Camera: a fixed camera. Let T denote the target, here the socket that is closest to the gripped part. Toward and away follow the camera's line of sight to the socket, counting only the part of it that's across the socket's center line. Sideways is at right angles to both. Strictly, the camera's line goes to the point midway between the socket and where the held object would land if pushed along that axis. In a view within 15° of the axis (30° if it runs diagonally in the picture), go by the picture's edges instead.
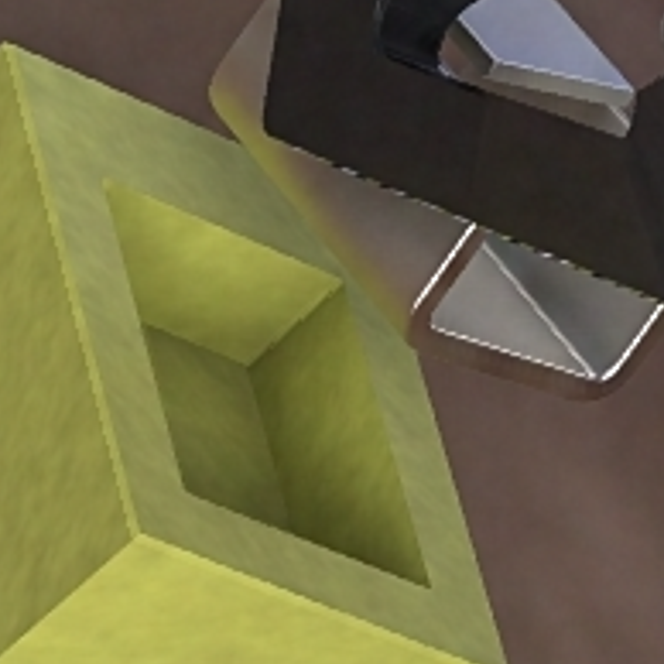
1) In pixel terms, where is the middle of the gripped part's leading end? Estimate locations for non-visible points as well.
(397, 258)

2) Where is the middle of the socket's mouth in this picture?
(265, 382)

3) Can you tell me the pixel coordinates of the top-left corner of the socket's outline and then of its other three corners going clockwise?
(100, 175), (342, 279), (432, 590), (184, 491)

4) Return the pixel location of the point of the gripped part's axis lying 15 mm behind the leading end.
(504, 109)

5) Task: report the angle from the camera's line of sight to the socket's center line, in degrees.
61

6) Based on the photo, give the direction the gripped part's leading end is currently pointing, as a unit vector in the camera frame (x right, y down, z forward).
[-0.56, 0.77, 0.29]

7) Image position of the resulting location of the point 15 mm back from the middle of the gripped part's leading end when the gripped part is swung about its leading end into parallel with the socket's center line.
(524, 146)

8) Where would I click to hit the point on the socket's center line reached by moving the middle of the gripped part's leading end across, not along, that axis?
(403, 262)

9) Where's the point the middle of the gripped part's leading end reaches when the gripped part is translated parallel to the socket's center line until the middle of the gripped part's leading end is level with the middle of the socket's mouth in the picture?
(260, 378)

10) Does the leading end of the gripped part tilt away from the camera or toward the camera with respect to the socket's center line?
toward

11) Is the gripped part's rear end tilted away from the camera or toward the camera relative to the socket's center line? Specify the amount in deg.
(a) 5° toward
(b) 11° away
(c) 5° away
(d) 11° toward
b

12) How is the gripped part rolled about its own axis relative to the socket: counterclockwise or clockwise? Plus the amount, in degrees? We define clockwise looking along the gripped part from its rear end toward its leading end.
8° counterclockwise

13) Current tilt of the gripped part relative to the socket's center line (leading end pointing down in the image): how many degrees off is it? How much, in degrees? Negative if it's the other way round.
12

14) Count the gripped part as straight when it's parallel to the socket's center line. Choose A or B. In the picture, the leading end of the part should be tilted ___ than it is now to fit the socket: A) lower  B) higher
B

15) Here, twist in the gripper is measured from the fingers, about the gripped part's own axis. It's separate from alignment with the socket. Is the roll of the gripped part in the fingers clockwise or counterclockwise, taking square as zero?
counterclockwise
